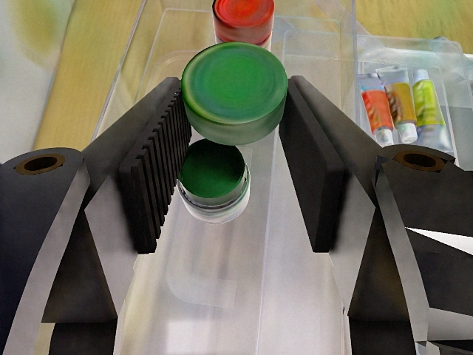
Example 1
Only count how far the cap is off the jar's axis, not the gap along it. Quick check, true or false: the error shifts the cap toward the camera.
False
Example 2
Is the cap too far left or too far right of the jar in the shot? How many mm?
Right, 12 mm
